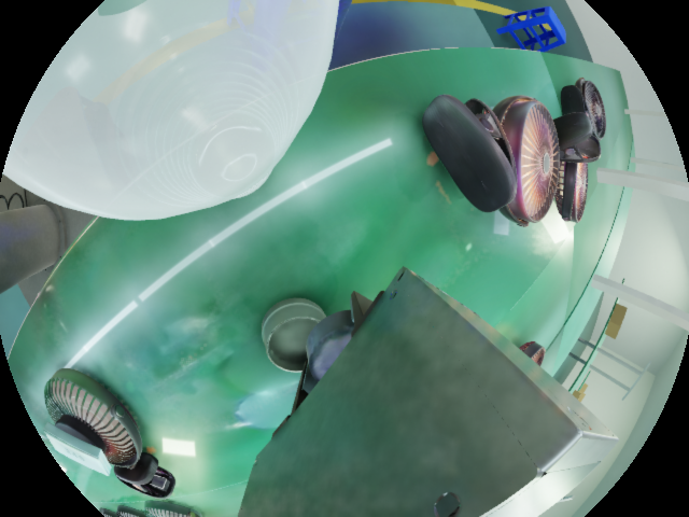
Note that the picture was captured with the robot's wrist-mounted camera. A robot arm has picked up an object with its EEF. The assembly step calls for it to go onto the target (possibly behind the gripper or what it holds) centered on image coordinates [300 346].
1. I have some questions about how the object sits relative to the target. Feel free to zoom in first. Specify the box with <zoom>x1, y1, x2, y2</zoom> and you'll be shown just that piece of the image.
<zoom>270, 250, 480, 460</zoom>
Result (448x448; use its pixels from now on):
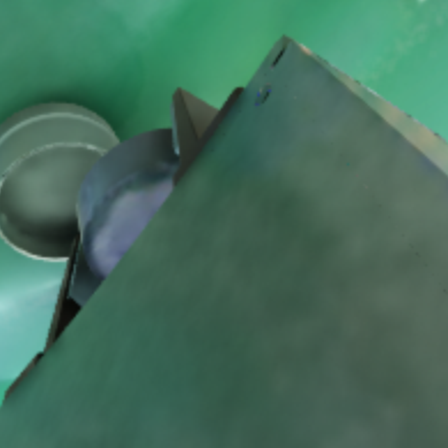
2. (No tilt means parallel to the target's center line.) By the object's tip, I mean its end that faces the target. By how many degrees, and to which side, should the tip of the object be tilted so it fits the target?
6.6° to the left
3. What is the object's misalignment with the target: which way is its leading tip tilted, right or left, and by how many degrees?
Right, 6.6 degrees
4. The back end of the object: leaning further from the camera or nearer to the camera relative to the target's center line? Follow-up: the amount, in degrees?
Further, 0.5°
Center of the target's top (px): (64, 205)
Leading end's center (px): (163, 201)
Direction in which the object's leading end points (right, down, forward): [-0.23, -0.31, 0.92]
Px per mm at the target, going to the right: 2.5
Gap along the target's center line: 22.4 mm
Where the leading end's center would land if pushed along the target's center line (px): (144, 170)
